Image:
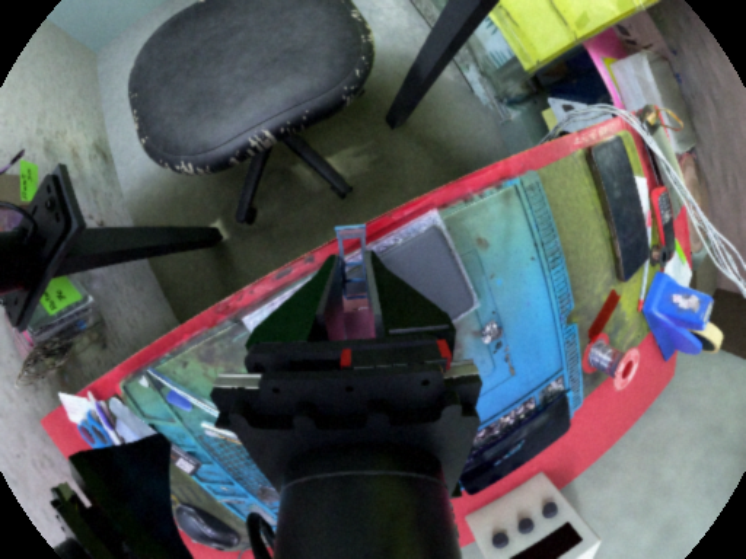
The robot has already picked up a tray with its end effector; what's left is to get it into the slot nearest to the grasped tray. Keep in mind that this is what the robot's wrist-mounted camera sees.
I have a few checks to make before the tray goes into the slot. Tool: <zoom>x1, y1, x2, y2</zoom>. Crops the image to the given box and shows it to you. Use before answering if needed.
<zoom>310, 210, 460, 360</zoom>
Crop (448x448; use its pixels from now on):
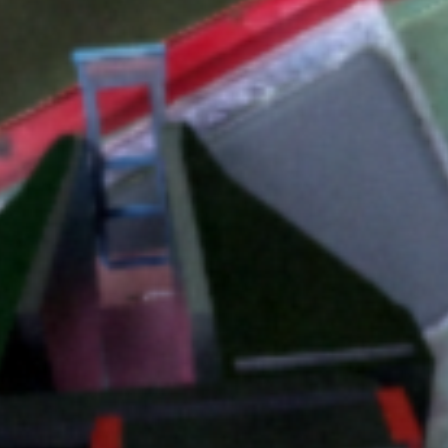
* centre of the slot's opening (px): (172,293)
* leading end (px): (139,266)
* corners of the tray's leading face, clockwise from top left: (102,267), (175,262), (175,265), (102,270)
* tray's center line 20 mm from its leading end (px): (129,166)
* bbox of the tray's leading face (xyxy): [102, 262, 175, 270]
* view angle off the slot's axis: 74°
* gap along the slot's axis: 5.0 mm
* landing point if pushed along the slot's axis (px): (141,291)
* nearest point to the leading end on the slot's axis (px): (170,267)
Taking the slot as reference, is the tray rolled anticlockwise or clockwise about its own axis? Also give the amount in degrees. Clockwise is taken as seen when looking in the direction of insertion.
6° clockwise
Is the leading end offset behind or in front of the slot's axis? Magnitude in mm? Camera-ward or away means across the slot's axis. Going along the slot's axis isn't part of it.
Hard to tell from this view: probably between 3.0 mm in front and 10.0 mm behind. A closer look or another angle would help.
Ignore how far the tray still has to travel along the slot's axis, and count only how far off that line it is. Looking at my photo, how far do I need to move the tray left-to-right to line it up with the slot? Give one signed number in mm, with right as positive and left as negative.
+5.9 mm
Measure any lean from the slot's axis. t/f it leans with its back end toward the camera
true
